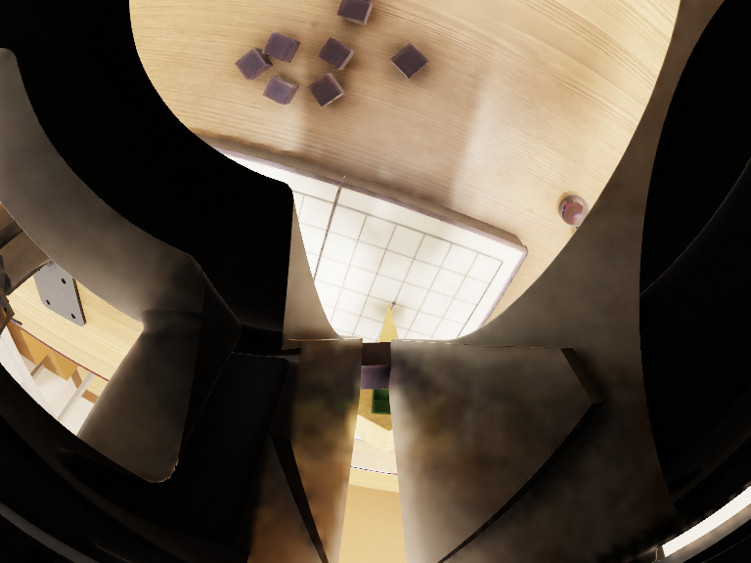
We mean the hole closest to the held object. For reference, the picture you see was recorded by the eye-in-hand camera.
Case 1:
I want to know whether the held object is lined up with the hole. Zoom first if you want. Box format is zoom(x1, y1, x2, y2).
zoom(300, 320, 420, 440)
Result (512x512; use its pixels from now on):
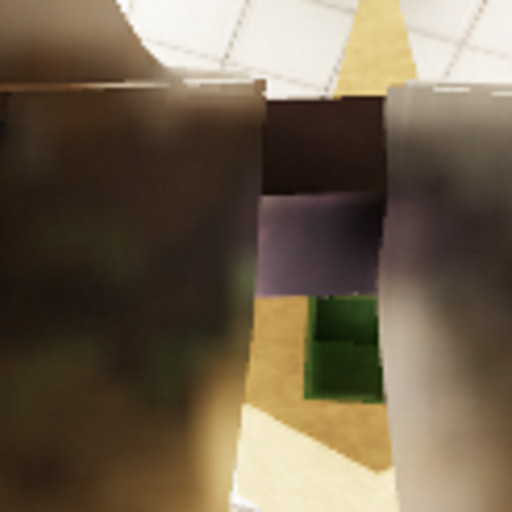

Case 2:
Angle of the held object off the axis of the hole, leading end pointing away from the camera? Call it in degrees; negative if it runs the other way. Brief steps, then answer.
If it were straight, the held object would be seen about 41° from end-on
It's seen about 43° from end-on
Its back end leans 43 - 41 = 2° away from the camera, so its leading end points towards the camera
Answer: -2

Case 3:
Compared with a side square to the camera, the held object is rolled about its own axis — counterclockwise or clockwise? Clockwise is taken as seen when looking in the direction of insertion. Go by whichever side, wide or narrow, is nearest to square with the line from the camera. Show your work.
Across its leading end, its midline runs from [243, 248] to [383, 244]
Square to the camera, that would run from [243, 240] to [383, 252]
So it's rolled about 9° counterclockwise
Answer: Counterclockwise

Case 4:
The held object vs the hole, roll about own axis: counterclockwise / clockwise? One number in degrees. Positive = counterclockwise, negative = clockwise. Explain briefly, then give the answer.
Across its leading end, its midline runs from [243, 248] to [383, 244]
Matched to the hole, that would run from [243, 242] to [383, 251]
So it's rolled about 7° counterclockwise
Answer: 7

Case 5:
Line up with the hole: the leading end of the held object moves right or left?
Right

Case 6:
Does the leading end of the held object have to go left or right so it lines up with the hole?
Right

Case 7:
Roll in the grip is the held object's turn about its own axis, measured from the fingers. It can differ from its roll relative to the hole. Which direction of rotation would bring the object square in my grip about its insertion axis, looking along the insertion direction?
Clockwise

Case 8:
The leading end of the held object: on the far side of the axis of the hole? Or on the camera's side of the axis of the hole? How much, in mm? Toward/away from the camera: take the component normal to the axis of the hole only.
Camera's side, 3.9 mm

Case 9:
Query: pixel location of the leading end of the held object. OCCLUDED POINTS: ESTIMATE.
[313, 247]

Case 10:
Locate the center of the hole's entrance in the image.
[379, 347]

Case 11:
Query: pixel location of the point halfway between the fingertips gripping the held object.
[315, 129]

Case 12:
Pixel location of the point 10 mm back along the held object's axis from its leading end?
[321, 155]

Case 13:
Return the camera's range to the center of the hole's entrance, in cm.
12.8 cm

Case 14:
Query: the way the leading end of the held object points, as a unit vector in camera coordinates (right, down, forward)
[-0.06, 0.85, 0.52]

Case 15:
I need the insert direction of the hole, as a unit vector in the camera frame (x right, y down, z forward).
[-0.05, 0.84, 0.53]

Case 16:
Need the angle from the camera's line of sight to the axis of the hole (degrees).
38°

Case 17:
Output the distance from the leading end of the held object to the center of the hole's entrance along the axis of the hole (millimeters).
17.0 mm

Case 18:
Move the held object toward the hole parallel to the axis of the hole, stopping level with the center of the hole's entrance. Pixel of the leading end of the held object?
[304, 375]

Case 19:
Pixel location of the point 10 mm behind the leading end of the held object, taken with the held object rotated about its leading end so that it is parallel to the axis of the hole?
[320, 157]
